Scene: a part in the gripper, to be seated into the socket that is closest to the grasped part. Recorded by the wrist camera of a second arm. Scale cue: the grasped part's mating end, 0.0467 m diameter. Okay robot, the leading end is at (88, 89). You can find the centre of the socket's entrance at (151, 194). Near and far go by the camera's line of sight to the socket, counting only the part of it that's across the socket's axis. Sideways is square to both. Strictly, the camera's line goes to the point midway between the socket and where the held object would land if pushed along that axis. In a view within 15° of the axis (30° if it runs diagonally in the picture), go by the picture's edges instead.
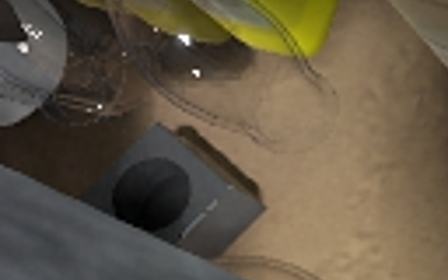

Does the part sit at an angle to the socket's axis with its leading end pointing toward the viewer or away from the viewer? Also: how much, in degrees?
toward, 5°
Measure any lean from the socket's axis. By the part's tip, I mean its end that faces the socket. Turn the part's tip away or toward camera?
away
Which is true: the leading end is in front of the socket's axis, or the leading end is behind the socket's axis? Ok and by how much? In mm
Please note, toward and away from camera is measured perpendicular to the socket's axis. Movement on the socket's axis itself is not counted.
Can't tell exactly from this view: probably between 16.0 mm in front and 5.0 mm in front. A closer look or another angle would help.
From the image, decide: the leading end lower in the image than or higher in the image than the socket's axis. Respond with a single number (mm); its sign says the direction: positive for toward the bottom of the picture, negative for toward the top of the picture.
-33.9
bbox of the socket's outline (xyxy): [112, 157, 191, 231]
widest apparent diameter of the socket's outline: 82 px
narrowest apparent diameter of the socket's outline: 70 px
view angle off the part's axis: 64°
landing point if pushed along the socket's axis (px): (199, 157)
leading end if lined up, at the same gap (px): (31, 132)
